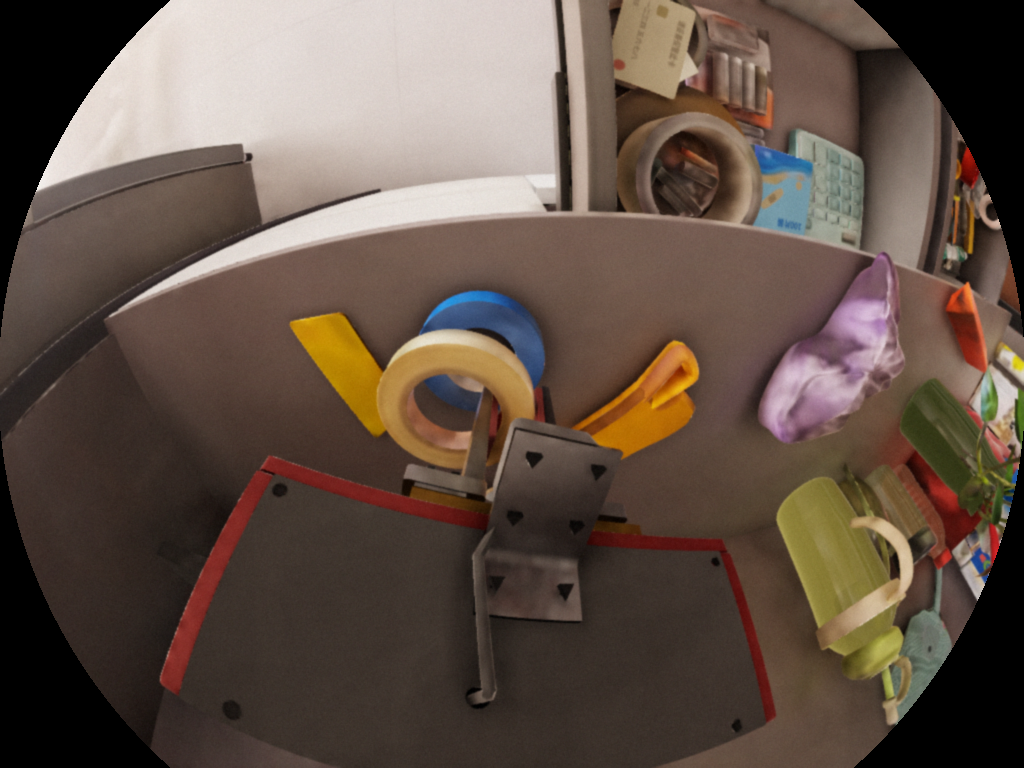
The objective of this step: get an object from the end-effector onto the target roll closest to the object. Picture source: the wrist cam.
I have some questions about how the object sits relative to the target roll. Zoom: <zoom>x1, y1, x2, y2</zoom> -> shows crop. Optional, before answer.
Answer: <zoom>360, 260, 610, 510</zoom>
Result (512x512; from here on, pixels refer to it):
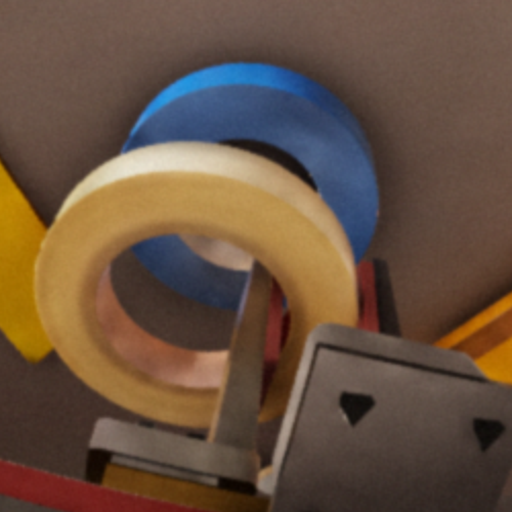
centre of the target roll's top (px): (244,208)
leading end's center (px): (199,282)
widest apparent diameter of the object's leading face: 308 px
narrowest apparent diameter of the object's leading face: 247 px
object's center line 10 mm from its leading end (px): (193,309)
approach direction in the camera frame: [0.01, -0.57, 0.82]
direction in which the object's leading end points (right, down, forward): [0.02, -0.57, 0.82]
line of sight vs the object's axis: 38 deg
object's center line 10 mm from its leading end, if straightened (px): (193,309)
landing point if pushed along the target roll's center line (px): (215,213)
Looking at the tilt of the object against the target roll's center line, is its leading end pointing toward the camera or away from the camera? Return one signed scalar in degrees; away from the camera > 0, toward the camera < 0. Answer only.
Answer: 1
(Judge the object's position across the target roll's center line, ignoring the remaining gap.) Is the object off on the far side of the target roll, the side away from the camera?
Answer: Yes
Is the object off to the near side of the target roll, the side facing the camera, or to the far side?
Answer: far
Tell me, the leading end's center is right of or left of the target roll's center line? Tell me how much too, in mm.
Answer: left, 7.2 mm
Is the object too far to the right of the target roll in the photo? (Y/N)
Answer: N
